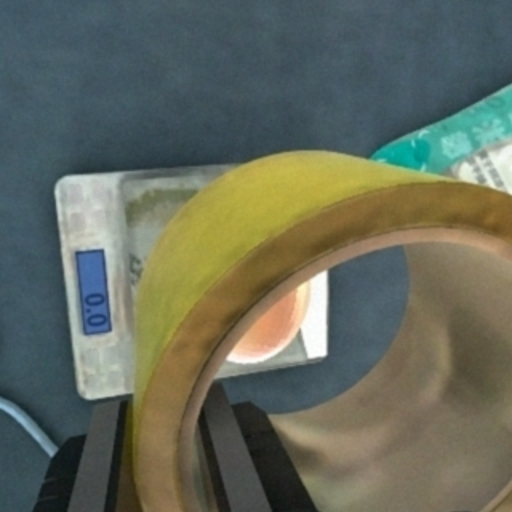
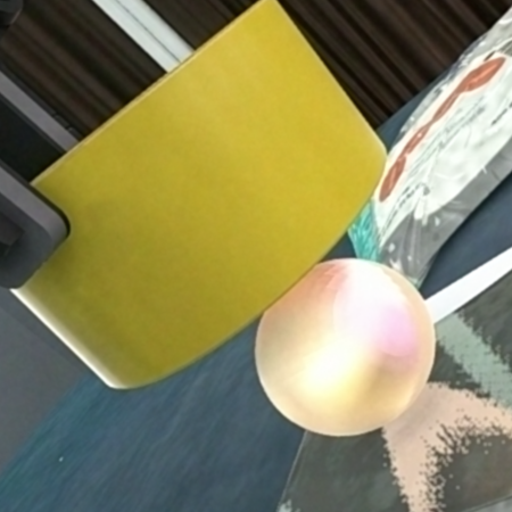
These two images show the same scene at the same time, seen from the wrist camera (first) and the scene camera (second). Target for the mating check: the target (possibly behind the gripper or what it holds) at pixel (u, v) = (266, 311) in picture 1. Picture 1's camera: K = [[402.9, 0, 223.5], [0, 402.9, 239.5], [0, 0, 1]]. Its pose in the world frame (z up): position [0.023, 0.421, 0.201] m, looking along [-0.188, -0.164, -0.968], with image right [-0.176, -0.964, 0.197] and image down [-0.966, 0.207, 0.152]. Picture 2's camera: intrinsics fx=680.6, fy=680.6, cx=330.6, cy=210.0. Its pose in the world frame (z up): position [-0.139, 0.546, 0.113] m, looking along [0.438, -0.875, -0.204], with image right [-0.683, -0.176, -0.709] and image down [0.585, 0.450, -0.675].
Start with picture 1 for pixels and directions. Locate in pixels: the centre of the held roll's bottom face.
(295, 310)
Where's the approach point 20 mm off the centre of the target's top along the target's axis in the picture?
(285, 332)
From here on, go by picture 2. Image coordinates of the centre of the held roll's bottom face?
(244, 252)
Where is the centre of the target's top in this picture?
(284, 290)
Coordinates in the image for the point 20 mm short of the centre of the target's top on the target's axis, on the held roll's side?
(232, 244)
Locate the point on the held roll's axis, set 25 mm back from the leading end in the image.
(187, 187)
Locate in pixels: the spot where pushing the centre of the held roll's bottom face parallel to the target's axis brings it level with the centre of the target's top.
(281, 286)
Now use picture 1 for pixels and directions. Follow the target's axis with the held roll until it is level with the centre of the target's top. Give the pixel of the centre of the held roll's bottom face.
(280, 297)
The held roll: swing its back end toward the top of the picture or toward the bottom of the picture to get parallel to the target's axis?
up
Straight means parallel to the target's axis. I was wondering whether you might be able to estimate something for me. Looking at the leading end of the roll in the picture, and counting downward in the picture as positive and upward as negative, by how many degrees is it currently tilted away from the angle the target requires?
-9°
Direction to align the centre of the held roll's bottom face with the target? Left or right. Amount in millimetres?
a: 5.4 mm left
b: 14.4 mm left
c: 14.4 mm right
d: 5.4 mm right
a
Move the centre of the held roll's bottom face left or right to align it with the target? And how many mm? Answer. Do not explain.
5.4 mm left
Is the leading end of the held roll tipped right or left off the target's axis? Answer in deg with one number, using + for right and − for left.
0
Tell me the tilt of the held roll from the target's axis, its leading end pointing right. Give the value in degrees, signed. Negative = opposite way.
0
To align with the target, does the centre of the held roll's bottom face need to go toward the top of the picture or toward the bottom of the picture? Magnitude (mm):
4.9 mm down
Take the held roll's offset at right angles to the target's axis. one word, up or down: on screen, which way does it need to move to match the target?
down
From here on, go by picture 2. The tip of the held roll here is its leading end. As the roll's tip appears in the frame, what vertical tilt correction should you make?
Tip tilted up
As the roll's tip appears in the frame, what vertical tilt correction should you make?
Tip tilted up
